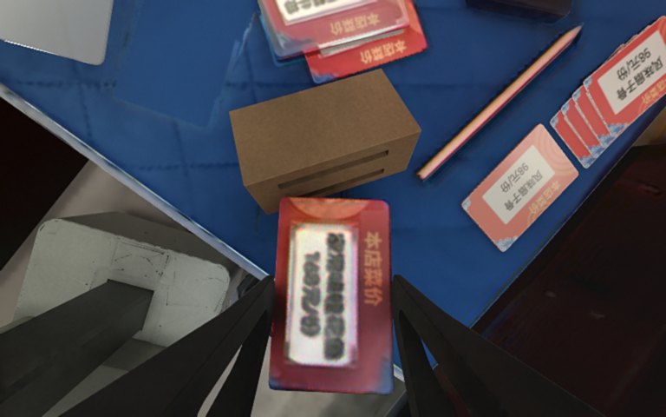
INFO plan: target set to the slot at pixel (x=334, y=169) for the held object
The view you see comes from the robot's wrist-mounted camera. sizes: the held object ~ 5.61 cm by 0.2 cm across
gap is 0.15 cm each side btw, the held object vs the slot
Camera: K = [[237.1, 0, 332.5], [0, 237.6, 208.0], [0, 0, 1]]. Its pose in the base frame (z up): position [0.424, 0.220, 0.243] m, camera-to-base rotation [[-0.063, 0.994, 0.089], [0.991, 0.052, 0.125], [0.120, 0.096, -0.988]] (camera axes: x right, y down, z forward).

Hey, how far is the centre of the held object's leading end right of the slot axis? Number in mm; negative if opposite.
-5.1
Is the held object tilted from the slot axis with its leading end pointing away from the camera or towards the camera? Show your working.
If it were straight, the held object would be seen about 64° from end-on
It's seen about 77° from end-on
Its rear end leans 77 - 64 = 13° away from the camera, so its leading end points towards the camera
=> towards
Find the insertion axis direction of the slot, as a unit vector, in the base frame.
[-0.79, -0.31, -0.53]
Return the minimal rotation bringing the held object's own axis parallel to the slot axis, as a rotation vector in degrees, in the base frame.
[-5, -17, 17]
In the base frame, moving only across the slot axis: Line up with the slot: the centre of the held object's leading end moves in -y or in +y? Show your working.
Move right ≈ 5.1 mm, along [-0.43, 0.90, 0.12]
Move away from the camera ≈ -6.4 mm, along [0.43, 0.32, -0.84]
y: 5.1 × 0.9 + -6.4 × 0.32 = 2.5 mm
=> +y
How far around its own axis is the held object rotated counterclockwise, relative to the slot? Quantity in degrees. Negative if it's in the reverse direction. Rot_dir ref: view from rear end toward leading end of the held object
0
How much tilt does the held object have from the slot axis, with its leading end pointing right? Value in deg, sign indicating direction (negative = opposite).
22
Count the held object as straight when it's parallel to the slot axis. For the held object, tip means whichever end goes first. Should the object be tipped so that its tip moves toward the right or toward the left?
Its tip should move toward the left.
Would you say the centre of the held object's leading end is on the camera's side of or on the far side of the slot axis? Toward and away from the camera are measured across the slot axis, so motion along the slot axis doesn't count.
far side
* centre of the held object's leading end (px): (334, 197)
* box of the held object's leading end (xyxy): [281, 196, 388, 199]
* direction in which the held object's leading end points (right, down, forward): [0.02, -0.98, 0.18]
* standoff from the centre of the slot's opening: 11.8 mm
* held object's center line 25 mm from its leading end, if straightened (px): (352, 242)
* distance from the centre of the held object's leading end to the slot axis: 8.2 mm
